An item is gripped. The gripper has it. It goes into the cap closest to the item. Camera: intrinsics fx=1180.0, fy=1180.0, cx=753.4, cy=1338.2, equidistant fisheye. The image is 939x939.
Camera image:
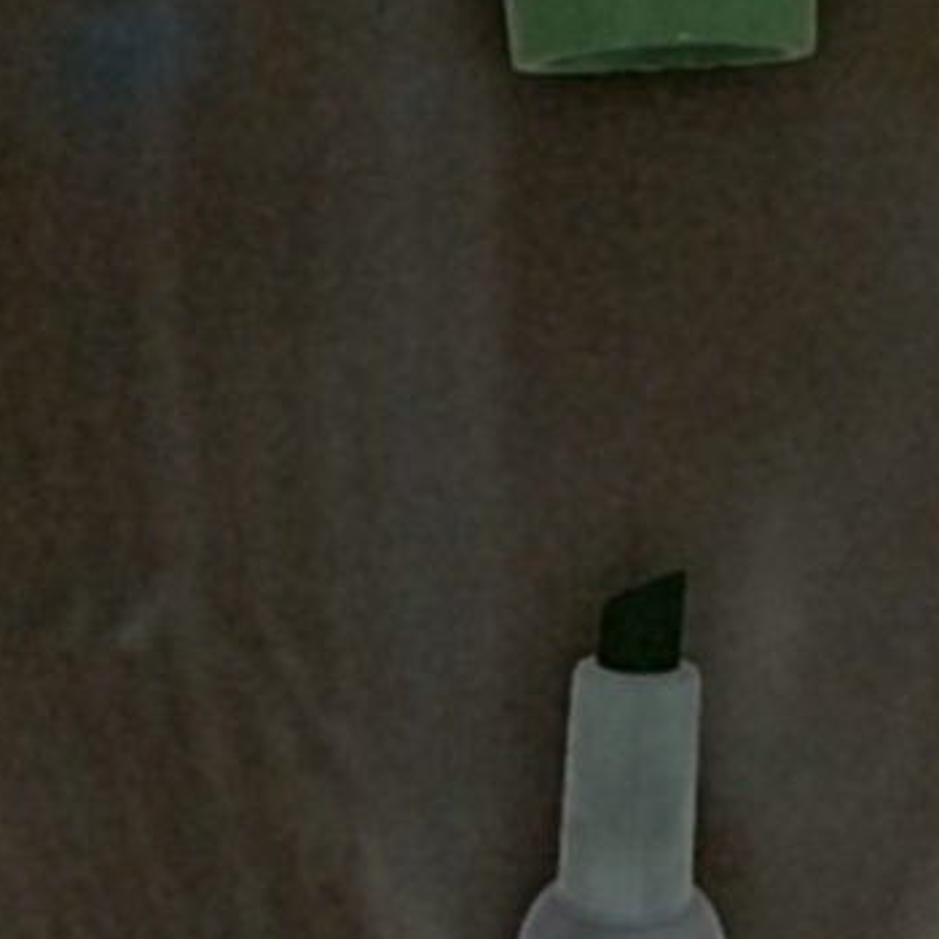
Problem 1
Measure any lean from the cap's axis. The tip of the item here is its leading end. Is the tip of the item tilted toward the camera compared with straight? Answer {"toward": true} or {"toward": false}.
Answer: {"toward": false}
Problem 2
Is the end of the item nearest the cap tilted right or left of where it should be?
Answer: right
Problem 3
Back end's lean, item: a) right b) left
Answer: b
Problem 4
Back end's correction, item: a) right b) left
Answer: a
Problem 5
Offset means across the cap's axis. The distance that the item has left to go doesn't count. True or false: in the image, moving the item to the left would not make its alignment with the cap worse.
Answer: False
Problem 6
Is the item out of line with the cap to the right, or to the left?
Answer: left
